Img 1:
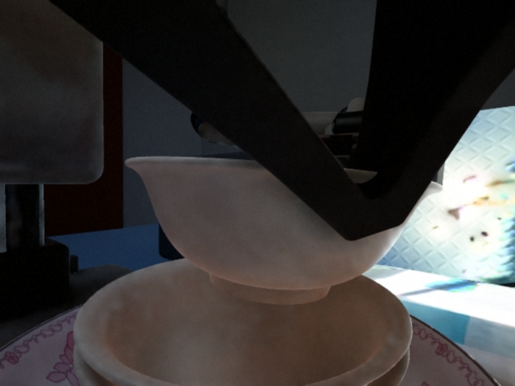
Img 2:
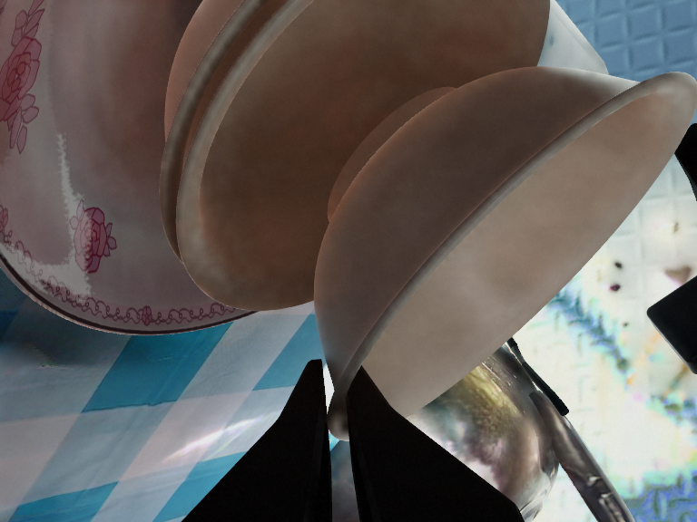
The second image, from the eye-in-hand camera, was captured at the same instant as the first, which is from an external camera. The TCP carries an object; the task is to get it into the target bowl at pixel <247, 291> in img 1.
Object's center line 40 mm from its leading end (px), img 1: [277, 184]
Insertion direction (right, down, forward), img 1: [-0.01, 1.00, 0.03]
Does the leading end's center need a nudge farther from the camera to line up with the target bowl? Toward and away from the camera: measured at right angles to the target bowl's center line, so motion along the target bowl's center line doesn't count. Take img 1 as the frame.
No
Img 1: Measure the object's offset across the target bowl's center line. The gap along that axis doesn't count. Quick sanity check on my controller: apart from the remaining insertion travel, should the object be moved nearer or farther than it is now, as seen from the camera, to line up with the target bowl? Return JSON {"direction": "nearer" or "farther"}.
{"direction": "nearer"}
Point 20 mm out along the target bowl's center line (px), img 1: [248, 241]
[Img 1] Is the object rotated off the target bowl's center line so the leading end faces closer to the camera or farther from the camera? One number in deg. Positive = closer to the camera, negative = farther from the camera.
1.4
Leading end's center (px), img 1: [268, 280]
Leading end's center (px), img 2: [399, 163]
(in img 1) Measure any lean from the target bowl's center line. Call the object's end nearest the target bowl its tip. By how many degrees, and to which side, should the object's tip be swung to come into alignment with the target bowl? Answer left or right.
4.4 degrees, right
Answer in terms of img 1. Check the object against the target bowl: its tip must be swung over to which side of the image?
Right
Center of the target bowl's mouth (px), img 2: [379, 143]
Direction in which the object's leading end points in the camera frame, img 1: [-0.09, 1.00, 0.01]
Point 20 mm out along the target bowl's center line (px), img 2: [434, 192]
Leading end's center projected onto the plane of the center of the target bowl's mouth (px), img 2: [394, 159]
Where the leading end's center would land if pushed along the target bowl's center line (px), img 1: [268, 286]
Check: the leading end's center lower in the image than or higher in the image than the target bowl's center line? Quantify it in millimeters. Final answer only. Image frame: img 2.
Lower, 0.5 mm
